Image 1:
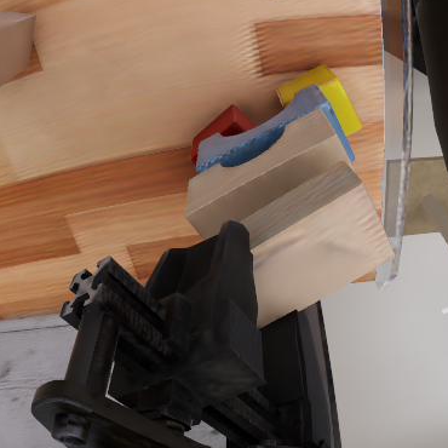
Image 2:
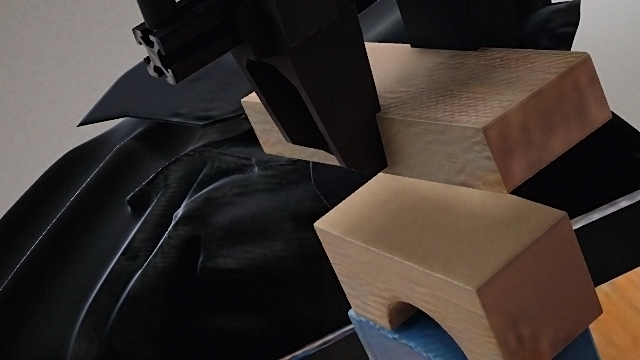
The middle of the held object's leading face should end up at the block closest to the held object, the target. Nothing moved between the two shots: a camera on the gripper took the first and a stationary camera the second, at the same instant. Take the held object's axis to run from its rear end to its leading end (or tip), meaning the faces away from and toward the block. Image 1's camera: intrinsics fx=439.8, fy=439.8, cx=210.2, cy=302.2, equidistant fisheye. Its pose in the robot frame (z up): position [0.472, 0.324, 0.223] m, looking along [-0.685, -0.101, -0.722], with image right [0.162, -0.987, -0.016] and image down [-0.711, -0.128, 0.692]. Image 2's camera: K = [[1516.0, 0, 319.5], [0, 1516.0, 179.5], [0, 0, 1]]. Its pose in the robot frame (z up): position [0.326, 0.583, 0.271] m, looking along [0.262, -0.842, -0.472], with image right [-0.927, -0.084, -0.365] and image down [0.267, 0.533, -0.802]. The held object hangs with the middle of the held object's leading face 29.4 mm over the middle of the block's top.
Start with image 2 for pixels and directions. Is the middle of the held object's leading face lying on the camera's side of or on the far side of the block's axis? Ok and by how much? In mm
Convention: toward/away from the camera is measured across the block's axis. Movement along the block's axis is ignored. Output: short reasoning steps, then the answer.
Image 2: leading end at [422, 137], block at [433, 217]
Image 1: leading end at [233, 271], block at [277, 207]
Let g be the gap along the axis, d the offset away from image 2's camera, and s the offset to the right in image 2
s ≈ 4.6 mm
In image 2 it looks 16.6 mm out along the axis: 0.86 g + 0.52 d = 16.6
In image 1 it looks -17.2 mm across the axis (right is positive): 0.98 d - 0.2 s = -17.2
Solving: g = 29.3 mm, d = -16.6 mm
=> Camera's side, 16.6 mm

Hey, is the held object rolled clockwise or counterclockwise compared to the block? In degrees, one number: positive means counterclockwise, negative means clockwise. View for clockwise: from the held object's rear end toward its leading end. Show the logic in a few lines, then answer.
Across its leading end, its midline runs from [372, 171] to [470, 104]
Matched to the block, that would run from [372, 171] to [470, 104]
So it's rolled about 0°
=> 0

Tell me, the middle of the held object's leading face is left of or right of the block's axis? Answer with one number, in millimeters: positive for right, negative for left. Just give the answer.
4.6

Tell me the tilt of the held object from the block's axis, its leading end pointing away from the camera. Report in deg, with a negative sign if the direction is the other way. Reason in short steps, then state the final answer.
Leading end at [422, 137]
10 mm back along its center line: [405, 96]
If it were straight, that would be at [406, 98]
The difference has a component of 3.0 px away from the camera
At about 2.13 px/mm, that's 3.0 / 2.13 = 1.4 mm
Its rear end leans asin(1.4 / 10) = 8° that way, so its leading end points towards the camera
=> -8

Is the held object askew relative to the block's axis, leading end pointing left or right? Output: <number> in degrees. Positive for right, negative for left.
0

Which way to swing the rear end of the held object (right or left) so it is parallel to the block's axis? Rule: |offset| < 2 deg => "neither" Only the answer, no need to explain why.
neither

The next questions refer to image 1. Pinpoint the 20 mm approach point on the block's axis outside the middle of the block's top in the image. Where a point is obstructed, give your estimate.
[284, 240]

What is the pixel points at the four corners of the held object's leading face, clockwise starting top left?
[94, 315], [343, 159], [377, 228], [149, 358]

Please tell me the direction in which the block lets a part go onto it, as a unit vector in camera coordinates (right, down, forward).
[0.02, -0.69, 0.72]

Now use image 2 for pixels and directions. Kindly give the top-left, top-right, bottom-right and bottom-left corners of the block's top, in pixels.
[309, 224], [397, 156], [570, 210], [475, 290]

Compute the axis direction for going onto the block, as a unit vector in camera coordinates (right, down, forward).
[0.36, 0.80, 0.47]

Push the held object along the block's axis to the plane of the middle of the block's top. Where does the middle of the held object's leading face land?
[466, 245]

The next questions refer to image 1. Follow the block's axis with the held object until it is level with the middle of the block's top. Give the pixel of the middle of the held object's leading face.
[231, 219]

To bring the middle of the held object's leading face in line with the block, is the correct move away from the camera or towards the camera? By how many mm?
Towards, 2.9 mm

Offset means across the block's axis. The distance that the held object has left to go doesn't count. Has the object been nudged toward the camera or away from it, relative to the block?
Away from it
